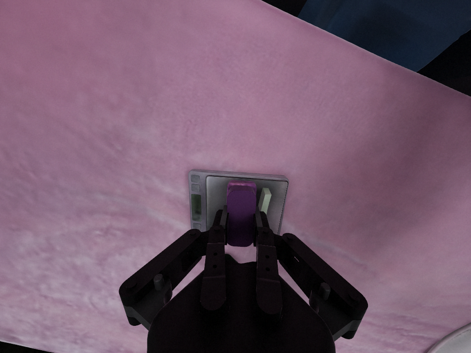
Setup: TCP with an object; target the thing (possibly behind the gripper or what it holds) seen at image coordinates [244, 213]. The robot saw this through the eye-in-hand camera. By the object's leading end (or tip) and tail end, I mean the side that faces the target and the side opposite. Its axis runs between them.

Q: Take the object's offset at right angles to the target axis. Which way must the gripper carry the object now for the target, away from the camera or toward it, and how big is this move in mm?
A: Away from the camera, 16.6 mm.
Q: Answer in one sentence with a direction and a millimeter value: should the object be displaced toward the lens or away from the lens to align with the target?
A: It should be displaced 16.6 mm away from the lens.
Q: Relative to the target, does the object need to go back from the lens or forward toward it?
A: Back from the lens, 16.6 mm.
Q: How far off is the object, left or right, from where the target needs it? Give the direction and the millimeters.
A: 3.9 mm left
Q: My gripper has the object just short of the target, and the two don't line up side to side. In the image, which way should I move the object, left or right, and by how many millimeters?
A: Right, 3.9 mm
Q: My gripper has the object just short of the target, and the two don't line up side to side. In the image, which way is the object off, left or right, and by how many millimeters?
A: Left, 3.9 mm
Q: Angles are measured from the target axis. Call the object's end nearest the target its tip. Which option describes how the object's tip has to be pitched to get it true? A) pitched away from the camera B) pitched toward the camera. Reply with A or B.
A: B
